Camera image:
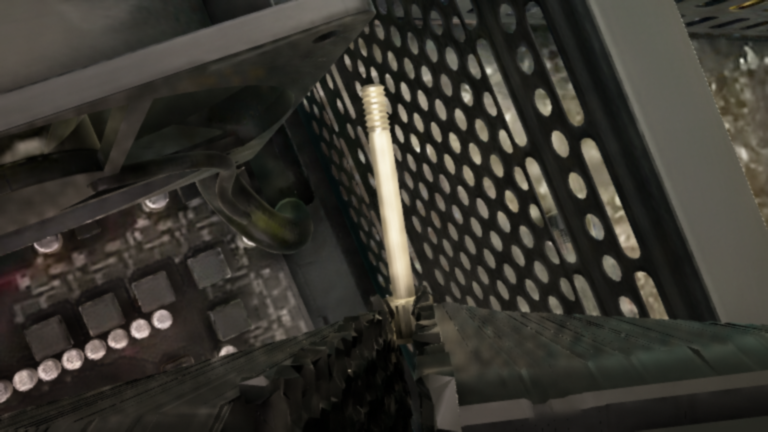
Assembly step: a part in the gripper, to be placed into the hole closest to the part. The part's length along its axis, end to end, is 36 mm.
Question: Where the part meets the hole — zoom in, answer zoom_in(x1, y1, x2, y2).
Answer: zoom_in(150, 0, 570, 420)
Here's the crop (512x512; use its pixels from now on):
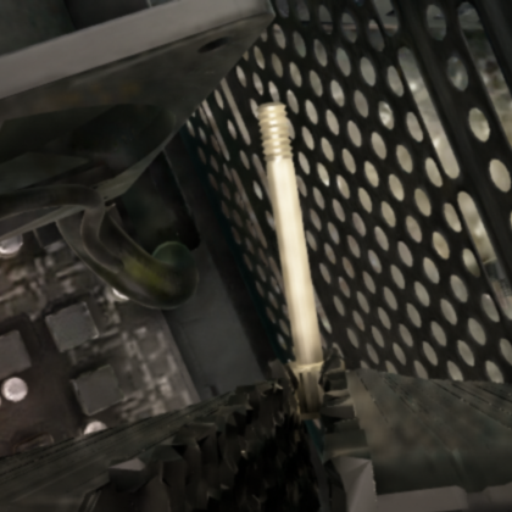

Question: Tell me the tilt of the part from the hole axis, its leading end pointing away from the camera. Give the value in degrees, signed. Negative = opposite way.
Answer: 1.1

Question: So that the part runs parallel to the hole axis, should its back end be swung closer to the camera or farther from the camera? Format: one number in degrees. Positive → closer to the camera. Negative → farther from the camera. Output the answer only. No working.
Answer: -1.1

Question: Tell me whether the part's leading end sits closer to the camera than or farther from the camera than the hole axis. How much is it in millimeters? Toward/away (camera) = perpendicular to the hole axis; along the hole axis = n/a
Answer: 2 mm farther

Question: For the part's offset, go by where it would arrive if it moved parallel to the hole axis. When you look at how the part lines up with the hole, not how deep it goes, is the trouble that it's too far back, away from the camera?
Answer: Yes

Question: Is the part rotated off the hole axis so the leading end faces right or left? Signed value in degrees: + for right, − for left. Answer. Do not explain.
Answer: 14.4

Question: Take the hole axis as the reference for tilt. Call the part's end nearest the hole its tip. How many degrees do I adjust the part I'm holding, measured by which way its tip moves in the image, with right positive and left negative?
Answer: -14.4°
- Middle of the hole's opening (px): [214, 44]
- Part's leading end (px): [270, 103]
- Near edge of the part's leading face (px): [269, 101]
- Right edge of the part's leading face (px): [285, 101]
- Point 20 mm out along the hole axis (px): [284, 208]
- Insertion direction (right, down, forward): [-0.39, -0.92, -0.04]
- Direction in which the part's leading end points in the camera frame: [-0.15, -0.99, -0.03]
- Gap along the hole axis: 8 mm
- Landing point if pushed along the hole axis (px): [241, 35]
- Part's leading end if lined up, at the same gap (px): [244, 113]
